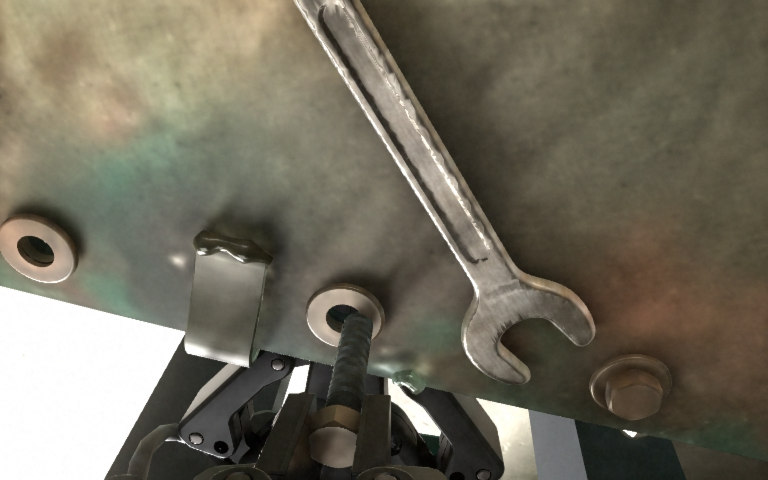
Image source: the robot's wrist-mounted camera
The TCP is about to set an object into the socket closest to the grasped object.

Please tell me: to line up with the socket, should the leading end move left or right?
Left
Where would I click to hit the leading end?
(358, 323)
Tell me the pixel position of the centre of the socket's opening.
(344, 319)
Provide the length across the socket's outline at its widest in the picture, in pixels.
38
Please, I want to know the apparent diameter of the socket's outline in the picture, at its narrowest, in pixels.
29
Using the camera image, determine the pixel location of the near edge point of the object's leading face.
(361, 311)
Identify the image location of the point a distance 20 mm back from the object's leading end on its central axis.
(350, 370)
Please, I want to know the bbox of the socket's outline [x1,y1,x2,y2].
[325, 304, 362, 333]
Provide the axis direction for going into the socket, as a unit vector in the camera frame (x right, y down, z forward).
[0.09, -0.51, 0.85]
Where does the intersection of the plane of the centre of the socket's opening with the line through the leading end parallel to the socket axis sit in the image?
(358, 323)
